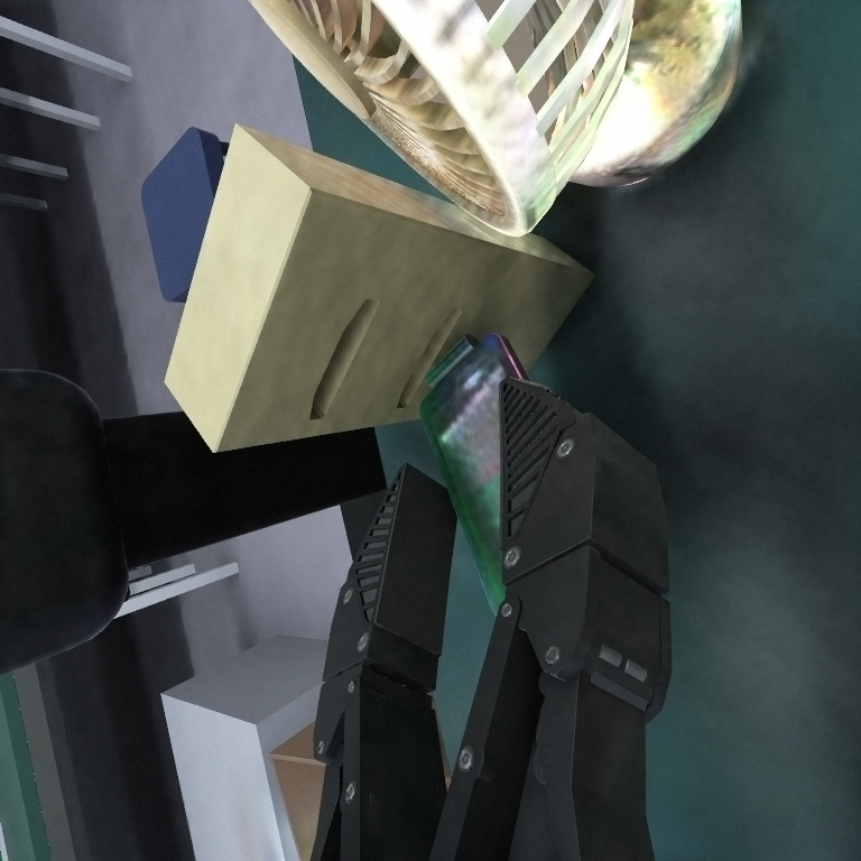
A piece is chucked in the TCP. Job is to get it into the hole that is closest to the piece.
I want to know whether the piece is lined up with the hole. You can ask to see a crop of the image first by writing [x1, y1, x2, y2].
[320, 200, 650, 530]
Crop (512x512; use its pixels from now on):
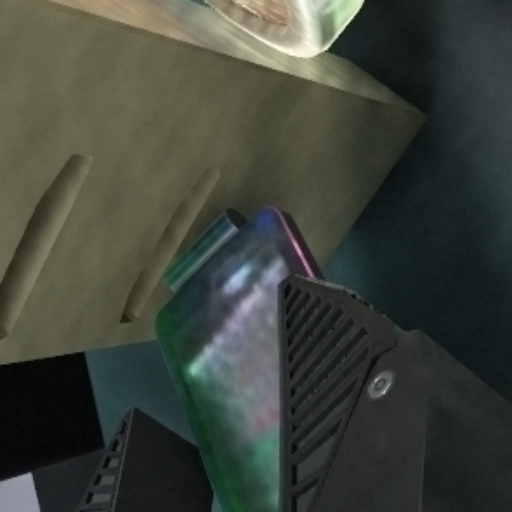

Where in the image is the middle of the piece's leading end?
[201, 241]

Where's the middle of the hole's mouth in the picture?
[165, 250]

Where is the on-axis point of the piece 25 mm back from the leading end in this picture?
[233, 313]

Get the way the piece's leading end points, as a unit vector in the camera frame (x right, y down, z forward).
[-0.30, -0.80, 0.52]

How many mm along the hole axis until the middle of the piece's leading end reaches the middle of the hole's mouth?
6 mm

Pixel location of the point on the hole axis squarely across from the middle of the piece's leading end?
[179, 264]

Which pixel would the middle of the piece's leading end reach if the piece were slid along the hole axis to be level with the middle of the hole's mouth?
[187, 228]

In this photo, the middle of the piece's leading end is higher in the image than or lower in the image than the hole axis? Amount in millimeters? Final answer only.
8 mm higher

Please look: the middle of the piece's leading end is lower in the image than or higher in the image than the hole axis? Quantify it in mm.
8 mm higher

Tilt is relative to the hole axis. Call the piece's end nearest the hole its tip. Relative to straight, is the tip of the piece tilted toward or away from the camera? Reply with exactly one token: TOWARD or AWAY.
AWAY

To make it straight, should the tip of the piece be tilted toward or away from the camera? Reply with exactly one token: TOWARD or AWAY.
TOWARD

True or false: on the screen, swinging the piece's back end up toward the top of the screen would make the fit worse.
False

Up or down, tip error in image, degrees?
Up 19°

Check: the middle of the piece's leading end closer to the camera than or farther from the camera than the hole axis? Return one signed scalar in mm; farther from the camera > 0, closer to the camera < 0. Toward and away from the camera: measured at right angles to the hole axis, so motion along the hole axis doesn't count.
1
